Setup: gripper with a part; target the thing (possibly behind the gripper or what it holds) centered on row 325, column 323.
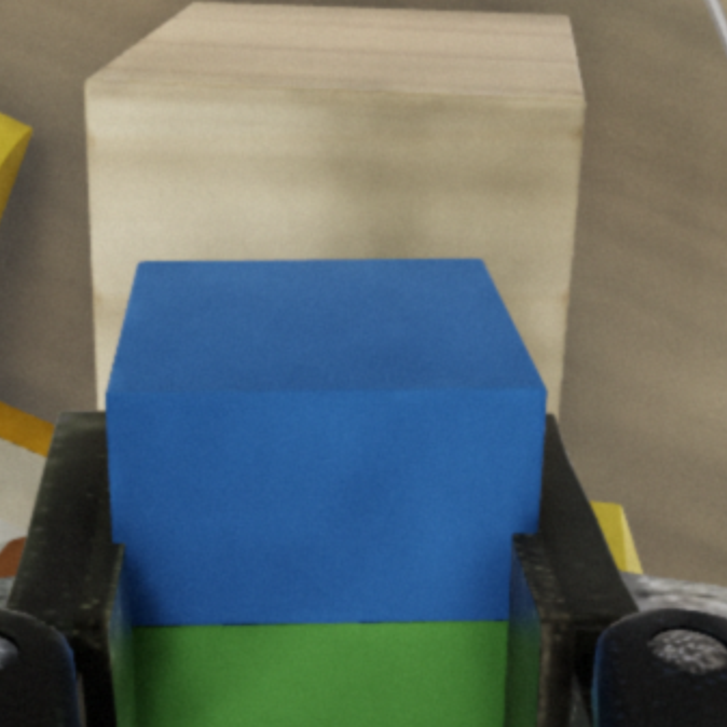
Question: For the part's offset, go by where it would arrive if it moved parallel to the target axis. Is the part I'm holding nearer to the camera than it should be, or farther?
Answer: It's farther than it should be.

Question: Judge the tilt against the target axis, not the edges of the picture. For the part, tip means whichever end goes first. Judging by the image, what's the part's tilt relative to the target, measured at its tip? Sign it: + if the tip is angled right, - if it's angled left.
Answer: -9°

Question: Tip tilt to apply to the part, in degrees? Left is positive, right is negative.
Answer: -9°

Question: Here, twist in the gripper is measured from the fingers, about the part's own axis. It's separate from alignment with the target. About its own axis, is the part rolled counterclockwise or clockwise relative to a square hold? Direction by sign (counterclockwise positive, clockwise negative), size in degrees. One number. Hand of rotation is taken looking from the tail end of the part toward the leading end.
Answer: 0

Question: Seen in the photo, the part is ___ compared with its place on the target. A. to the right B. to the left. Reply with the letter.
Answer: A

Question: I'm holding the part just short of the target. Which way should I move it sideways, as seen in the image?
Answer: Left.

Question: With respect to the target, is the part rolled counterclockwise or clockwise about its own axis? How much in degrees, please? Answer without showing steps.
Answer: 1° counterclockwise

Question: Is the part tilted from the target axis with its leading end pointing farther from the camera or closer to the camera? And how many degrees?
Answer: 4° farther

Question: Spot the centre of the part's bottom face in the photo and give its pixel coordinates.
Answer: (310, 456)

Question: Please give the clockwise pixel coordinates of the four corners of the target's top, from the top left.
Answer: (79, 77), (589, 98), (548, 555), (98, 517)

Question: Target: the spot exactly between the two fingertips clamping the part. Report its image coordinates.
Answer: (314, 505)

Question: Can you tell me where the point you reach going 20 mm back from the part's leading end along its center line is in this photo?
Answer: (318, 557)

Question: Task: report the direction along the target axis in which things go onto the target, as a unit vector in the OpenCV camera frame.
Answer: [0.15, -0.36, 0.92]

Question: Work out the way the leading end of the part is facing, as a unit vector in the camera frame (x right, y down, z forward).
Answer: [-0.03, -0.35, 0.94]

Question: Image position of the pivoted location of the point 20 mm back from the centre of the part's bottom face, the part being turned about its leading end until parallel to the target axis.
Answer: (278, 560)

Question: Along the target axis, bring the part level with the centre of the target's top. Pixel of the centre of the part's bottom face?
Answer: (330, 388)

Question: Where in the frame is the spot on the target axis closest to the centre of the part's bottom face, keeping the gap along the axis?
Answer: (301, 387)

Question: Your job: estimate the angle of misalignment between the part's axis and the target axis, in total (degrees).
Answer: 10

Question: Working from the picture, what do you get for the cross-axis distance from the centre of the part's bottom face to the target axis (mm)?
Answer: 7
